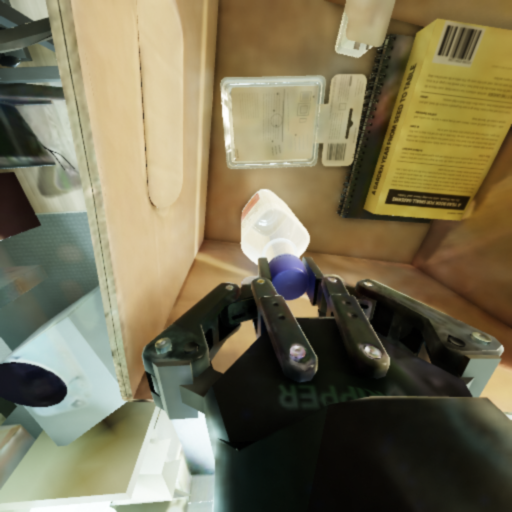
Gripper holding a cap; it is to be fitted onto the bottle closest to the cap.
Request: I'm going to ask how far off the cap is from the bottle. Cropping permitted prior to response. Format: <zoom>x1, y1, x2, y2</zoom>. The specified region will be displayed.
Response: <zoom>220, 210, 320, 310</zoom>
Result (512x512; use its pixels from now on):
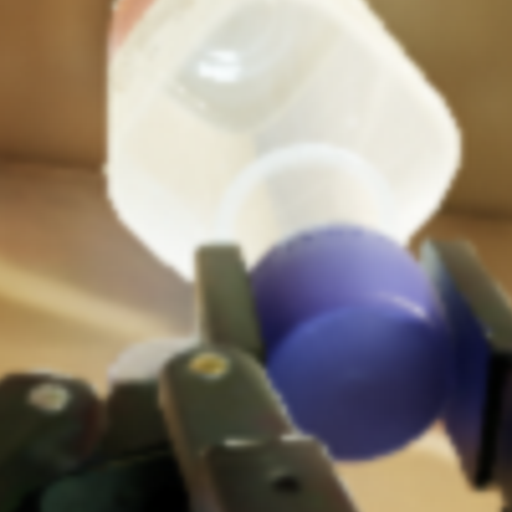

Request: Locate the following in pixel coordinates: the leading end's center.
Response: (331, 305)

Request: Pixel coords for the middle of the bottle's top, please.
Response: (323, 280)

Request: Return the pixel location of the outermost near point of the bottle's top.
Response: (302, 221)

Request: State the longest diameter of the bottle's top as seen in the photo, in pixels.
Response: 141 px

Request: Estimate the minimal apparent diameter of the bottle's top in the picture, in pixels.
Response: 120 px

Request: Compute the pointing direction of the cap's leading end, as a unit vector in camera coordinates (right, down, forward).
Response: [-0.03, -0.45, 0.89]

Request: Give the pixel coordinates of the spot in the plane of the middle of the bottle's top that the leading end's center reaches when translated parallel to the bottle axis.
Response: (317, 265)

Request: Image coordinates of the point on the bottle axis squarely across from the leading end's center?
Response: (337, 320)

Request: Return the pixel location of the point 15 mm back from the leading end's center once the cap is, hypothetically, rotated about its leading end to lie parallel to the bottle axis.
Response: (349, 357)

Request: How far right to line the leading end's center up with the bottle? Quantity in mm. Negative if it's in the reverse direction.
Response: +0.1

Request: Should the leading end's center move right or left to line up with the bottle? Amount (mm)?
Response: Right, 0.1 mm
